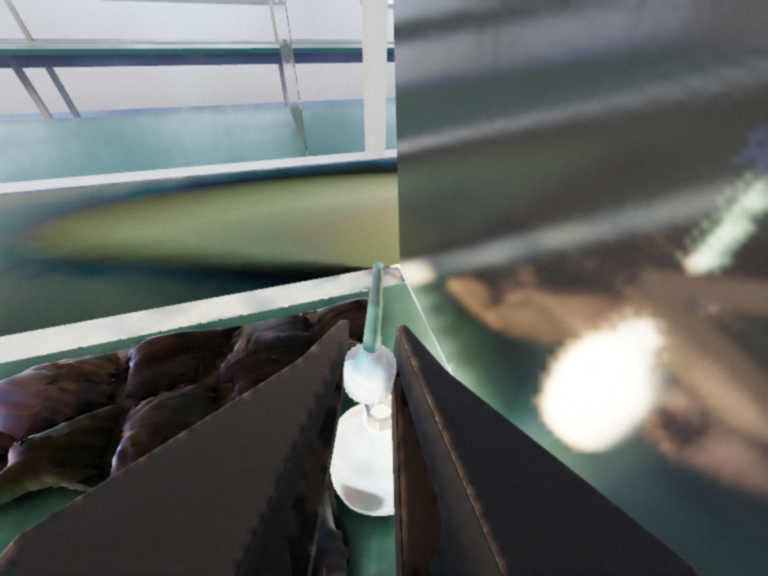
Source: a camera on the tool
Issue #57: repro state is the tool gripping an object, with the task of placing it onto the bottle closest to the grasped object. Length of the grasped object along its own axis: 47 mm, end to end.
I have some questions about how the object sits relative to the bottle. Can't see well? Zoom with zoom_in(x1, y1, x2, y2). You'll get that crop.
zoom_in(260, 260, 480, 480)
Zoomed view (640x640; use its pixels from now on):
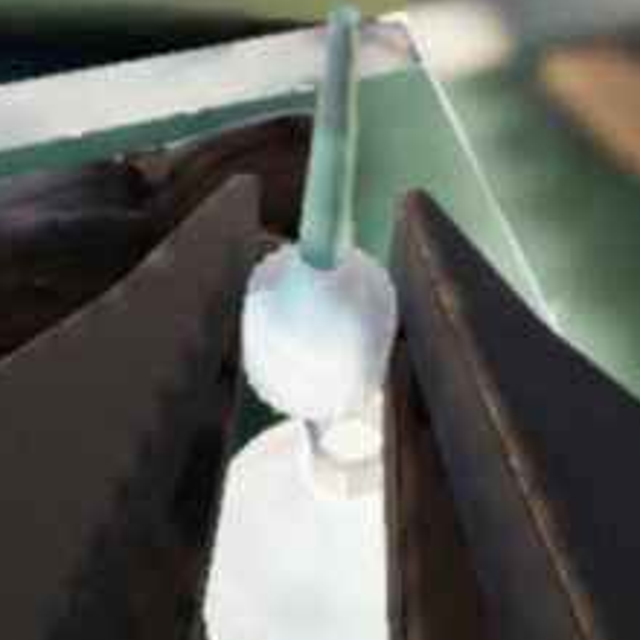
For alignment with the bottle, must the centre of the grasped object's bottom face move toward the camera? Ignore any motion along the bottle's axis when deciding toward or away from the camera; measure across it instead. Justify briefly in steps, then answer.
Leading end at (316, 351), bottle at (352, 424)
Gap along the axis ≈ 20.7 mm
Pushed straight on, it lands at (319, 442)
Its miss has a component of 16.9 px toward the camera
Scale that way ≈ 7.64 px/mm
Offset = 16.9 / 7.64 = 2.2 mm
=> No
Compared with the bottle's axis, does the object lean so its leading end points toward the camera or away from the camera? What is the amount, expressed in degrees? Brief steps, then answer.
If it were straight, the object would be seen about 31° from end-on
It's seen about 31° from end-on
Its back end leans 31 - 31 = 0°
=> 0°
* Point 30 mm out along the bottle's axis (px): (355, 284)
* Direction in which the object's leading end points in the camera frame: [-0.08, 0.74, 0.67]
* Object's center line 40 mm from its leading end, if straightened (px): (307, 76)
